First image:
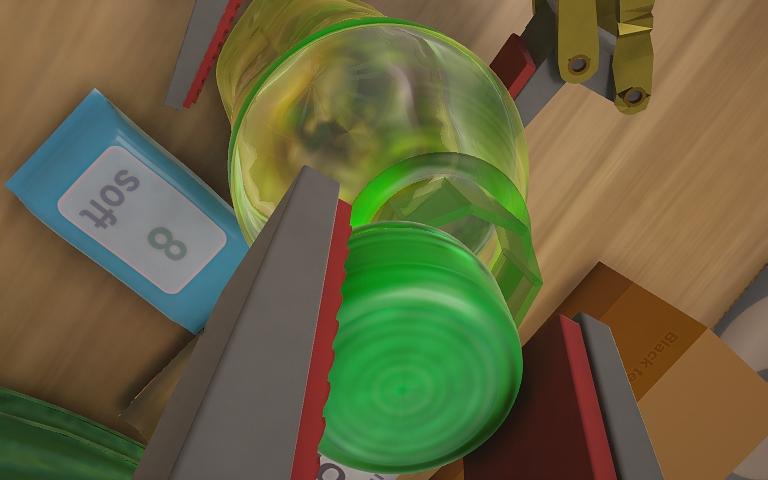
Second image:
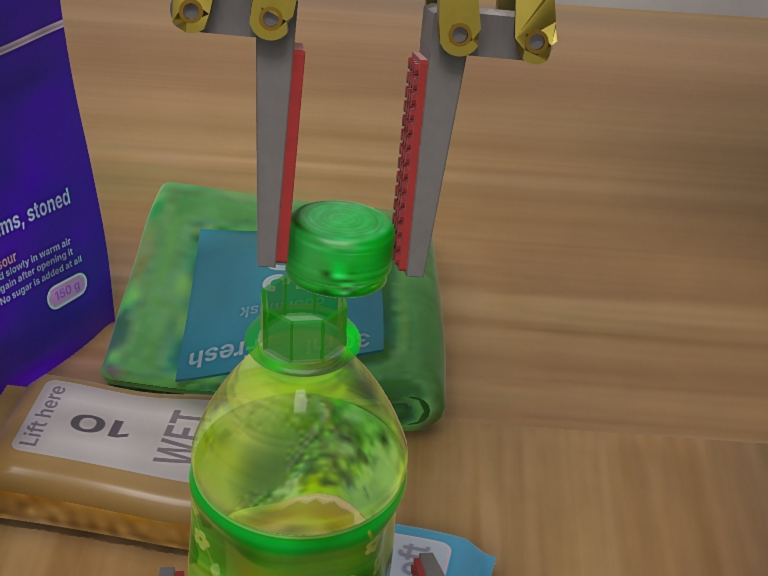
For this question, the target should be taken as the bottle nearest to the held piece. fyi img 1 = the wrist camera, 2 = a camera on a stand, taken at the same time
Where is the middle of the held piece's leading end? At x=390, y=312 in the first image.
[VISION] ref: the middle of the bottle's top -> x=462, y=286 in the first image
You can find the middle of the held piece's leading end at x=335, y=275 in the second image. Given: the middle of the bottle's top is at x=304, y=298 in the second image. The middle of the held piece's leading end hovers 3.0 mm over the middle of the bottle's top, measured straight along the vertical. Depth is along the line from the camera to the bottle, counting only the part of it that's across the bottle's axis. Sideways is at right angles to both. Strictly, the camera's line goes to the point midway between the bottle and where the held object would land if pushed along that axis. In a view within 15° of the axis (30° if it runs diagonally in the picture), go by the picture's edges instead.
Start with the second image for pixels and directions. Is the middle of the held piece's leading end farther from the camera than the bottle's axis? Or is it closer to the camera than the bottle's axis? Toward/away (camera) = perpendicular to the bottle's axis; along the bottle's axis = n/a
Farther

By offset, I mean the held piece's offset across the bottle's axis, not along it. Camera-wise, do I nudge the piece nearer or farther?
nearer

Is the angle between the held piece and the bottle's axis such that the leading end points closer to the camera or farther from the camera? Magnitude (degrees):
9° closer

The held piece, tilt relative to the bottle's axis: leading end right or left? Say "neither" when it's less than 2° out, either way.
Left

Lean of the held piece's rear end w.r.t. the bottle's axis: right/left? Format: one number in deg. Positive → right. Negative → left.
3
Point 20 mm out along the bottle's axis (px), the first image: x=514, y=355
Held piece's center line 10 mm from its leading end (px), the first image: x=397, y=354
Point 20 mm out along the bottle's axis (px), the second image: x=305, y=237
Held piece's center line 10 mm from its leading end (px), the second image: x=339, y=242
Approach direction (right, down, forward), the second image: [-0.05, 0.81, 0.58]
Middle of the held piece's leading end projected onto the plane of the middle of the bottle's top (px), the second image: x=335, y=283
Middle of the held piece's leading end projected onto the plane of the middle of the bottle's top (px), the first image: x=386, y=303

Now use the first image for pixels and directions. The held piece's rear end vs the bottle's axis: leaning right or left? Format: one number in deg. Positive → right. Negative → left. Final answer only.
-9

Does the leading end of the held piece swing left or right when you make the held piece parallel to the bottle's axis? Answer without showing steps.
Left

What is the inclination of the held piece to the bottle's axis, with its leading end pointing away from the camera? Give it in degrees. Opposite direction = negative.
-1

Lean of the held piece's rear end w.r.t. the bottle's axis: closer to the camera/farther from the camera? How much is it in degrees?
1° farther
